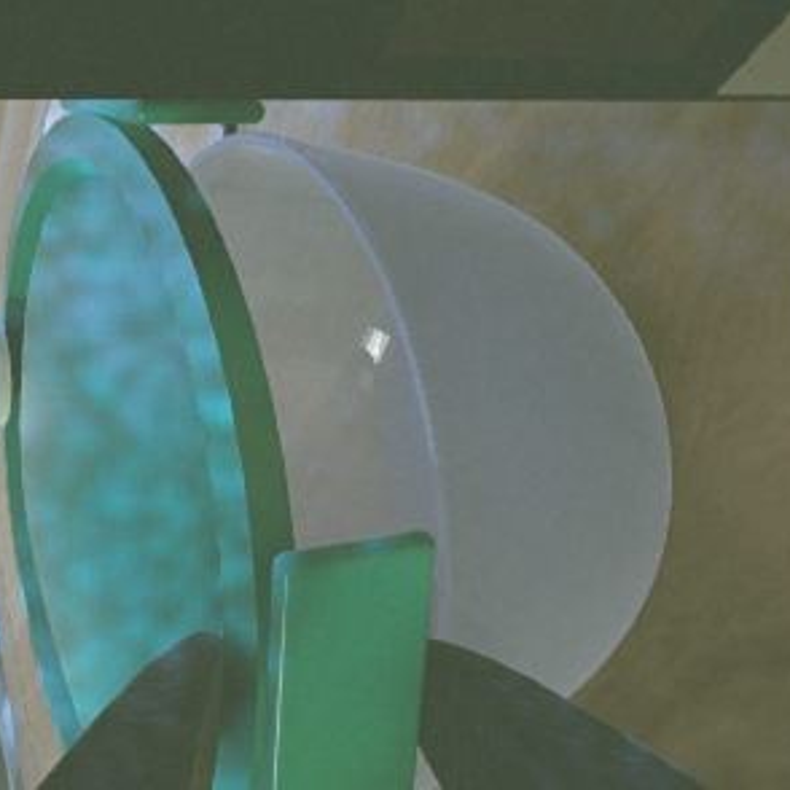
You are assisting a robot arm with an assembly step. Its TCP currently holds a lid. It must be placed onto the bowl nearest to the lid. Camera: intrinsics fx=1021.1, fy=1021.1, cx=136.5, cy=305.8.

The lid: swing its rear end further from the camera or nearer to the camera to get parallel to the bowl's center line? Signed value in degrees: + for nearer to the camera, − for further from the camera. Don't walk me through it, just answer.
-1
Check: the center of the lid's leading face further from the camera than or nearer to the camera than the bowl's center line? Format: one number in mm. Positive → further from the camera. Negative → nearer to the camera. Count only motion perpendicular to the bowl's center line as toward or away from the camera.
-7.1
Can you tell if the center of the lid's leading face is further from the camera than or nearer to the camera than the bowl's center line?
nearer
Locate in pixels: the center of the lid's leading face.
(200, 476)
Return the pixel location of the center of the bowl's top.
(242, 467)
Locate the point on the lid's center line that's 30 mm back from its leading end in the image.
(55, 496)
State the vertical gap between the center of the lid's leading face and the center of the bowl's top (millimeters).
12.5 mm
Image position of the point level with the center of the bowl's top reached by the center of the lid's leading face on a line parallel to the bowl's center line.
(257, 469)
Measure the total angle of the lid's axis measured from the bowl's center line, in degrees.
1°
